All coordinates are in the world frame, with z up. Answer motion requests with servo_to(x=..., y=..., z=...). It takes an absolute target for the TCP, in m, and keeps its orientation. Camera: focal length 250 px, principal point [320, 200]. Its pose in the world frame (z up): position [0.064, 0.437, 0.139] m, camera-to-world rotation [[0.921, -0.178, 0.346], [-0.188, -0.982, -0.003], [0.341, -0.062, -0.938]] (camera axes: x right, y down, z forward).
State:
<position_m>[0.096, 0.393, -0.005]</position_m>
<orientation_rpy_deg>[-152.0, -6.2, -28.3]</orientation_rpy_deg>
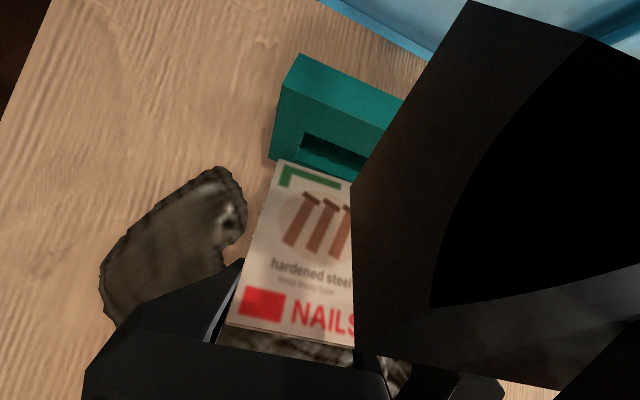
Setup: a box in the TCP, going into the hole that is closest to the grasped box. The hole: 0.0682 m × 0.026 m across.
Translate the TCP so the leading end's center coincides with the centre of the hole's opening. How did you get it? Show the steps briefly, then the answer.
Now at [0.096, 0.393, -0.005]
Move by [0.013, 0.008, 0.017]
x: 0.096 + 0.013 = 0.109
y: 0.393 + 0.008 = 0.401
z: -0.005 + 0.017 = 0.012
So: servo_to(x=0.109, y=0.401, z=0.012)
